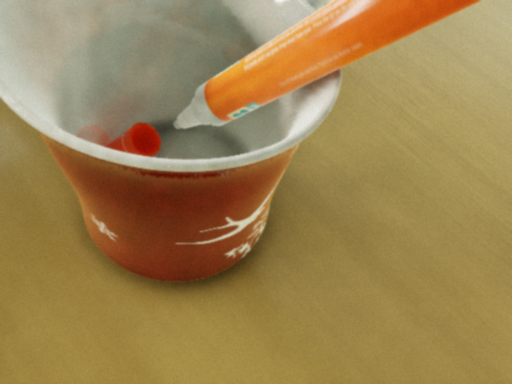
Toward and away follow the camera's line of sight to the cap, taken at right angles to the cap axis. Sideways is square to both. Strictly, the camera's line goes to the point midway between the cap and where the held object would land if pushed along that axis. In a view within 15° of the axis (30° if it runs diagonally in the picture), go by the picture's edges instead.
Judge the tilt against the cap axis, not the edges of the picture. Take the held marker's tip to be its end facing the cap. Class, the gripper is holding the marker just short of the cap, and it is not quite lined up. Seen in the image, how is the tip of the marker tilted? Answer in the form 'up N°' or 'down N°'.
down 3°
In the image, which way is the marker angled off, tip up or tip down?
Tip down
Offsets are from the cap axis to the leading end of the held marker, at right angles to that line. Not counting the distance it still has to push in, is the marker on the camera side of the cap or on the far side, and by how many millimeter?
On the far side, 9.3 mm.
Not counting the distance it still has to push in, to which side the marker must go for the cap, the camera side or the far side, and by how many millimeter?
To the camera side, 9.3 mm.
